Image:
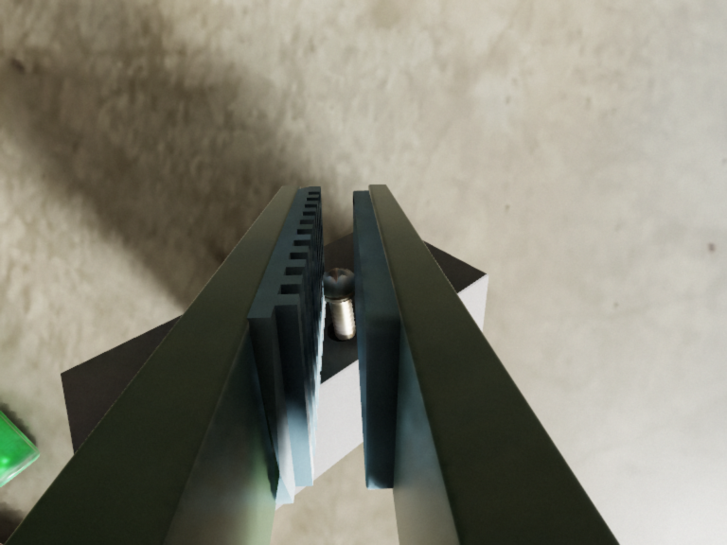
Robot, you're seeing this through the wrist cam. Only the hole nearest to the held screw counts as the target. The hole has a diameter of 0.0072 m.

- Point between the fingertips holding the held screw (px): (336, 245)
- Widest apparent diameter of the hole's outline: 33 px
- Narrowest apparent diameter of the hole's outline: 23 px
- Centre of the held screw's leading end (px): (345, 333)
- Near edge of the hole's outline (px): (344, 341)
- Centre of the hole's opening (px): (342, 329)

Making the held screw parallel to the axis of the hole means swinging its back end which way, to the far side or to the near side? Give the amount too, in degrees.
Near side, 0.6 degrees
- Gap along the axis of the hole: 0.6 mm

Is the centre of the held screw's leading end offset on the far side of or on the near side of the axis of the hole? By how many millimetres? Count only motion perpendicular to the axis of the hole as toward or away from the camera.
Near side, 2.0 mm

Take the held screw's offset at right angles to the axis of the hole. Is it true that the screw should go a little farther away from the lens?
Yes
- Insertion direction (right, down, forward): [0.10, 0.79, 0.60]
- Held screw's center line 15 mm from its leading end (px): (336, 279)
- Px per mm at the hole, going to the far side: 3.1
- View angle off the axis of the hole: 45.6 degrees
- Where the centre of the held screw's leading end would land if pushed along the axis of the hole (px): (346, 335)
